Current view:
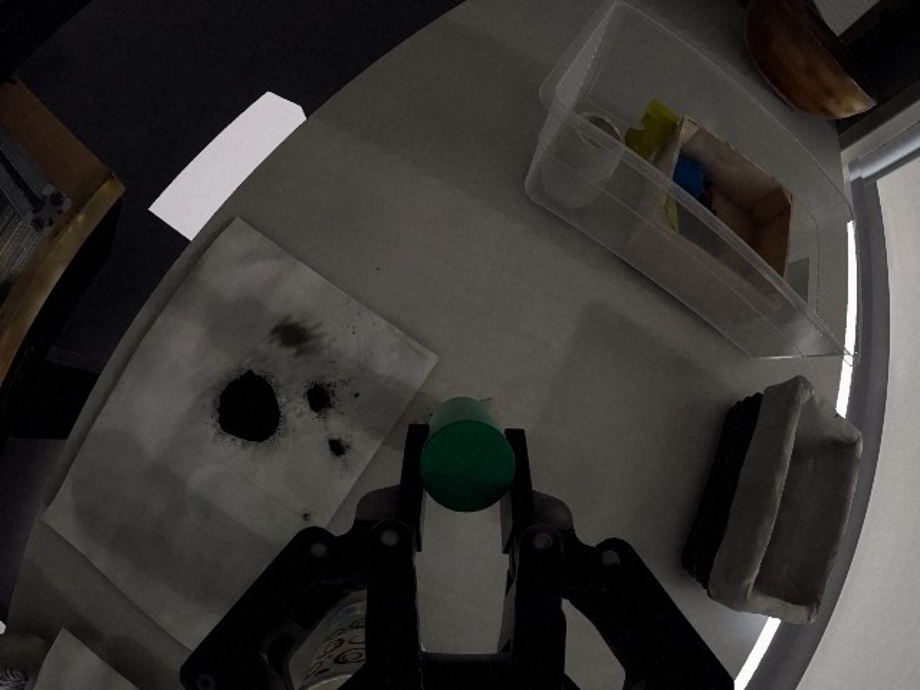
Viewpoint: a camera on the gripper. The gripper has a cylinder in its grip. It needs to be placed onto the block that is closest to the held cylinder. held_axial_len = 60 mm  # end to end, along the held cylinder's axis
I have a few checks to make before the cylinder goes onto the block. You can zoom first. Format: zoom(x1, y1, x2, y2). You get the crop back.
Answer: zoom(360, 320, 570, 530)
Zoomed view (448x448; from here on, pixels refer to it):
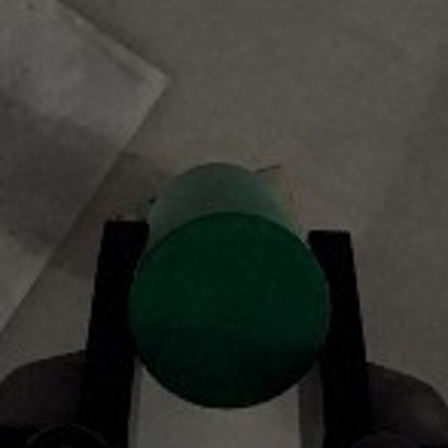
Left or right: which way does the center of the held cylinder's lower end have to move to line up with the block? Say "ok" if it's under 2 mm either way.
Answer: right
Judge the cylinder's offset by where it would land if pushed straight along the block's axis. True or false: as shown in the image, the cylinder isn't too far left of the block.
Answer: False
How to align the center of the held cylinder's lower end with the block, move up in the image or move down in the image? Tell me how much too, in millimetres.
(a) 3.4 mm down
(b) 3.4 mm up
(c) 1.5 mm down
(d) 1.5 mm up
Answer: a
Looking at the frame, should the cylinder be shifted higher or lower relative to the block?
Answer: Lower
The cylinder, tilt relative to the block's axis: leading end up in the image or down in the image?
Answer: up
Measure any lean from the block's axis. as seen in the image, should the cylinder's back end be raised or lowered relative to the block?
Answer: it should be raised.
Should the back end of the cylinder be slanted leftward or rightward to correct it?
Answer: It should be slanted rightward.
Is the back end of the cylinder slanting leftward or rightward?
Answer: It slants leftward.
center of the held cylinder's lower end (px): (217, 232)
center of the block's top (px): (235, 248)
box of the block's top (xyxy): [149, 162, 318, 336]
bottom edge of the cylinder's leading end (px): (216, 300)
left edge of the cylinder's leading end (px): (146, 229)
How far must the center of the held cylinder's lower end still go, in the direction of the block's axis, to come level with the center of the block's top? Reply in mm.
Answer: Hard to tell when looking along the axis: roughly 0 to 9 mm. A look from the side would settle it.
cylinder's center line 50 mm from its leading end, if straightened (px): (287, 230)
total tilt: 16 degrees
